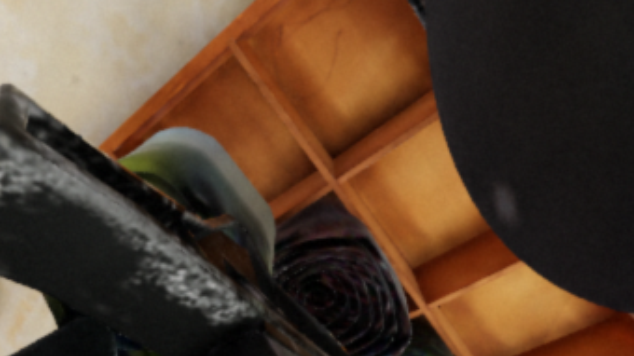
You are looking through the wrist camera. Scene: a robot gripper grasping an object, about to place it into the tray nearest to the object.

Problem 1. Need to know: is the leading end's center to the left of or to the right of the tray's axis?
left
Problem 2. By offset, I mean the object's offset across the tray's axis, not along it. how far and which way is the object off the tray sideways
11.0 mm left
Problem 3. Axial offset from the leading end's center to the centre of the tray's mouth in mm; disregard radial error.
Can't tell exactly at this size: about 27 to 53 mm. A closer look would help.
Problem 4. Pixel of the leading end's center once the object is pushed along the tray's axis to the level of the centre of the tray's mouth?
x=195, y=203
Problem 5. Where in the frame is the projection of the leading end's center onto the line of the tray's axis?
x=202, y=183
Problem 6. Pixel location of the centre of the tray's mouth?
x=216, y=167
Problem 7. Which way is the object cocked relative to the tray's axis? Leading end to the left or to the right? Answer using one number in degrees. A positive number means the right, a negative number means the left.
-3.5
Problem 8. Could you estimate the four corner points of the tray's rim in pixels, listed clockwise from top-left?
x=111, y=151, x=228, y=44, x=329, y=183, x=206, y=266
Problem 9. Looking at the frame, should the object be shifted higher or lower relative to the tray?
Higher
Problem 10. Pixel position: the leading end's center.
x=180, y=223
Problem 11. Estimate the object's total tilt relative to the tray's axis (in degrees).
4.1°
